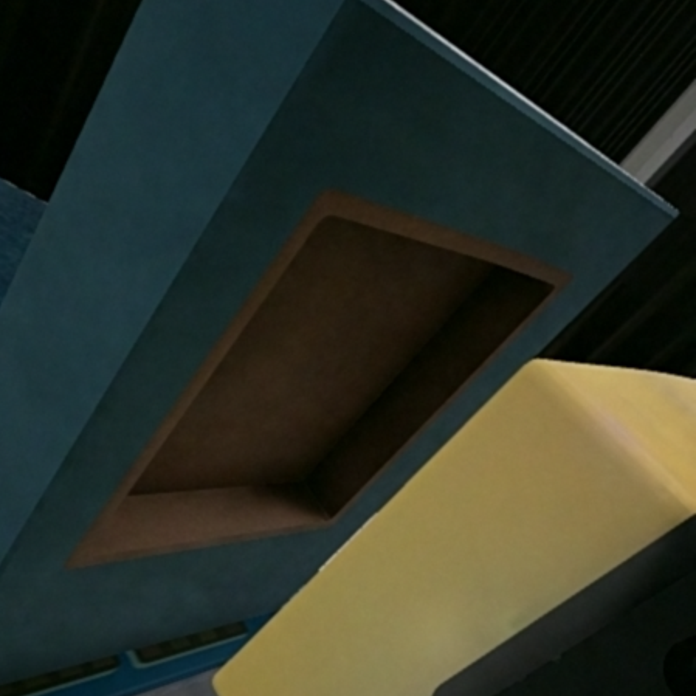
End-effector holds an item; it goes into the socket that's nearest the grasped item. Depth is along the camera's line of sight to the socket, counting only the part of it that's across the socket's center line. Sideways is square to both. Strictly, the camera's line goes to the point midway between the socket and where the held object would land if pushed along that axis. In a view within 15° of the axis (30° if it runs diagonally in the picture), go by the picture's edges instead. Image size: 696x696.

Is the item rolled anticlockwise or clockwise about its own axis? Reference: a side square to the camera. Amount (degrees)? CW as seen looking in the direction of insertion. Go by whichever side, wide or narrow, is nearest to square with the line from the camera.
25° anticlockwise
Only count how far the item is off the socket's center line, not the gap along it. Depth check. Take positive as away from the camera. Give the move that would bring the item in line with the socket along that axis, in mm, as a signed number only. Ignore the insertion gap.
+3.0
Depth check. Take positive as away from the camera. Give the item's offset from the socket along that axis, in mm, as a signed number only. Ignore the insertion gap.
-3.0
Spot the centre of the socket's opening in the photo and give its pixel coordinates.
(330, 415)
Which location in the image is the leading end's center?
(465, 521)
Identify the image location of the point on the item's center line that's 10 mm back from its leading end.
(506, 570)
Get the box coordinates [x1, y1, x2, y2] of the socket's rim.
[81, 207, 558, 557]
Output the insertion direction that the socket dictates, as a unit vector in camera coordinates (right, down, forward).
[-0.47, -0.73, 0.49]
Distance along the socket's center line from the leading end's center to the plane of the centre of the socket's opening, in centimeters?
3.14 cm
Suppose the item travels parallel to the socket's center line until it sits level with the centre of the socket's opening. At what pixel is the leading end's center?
(355, 387)
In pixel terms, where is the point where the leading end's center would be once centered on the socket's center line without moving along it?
(433, 548)
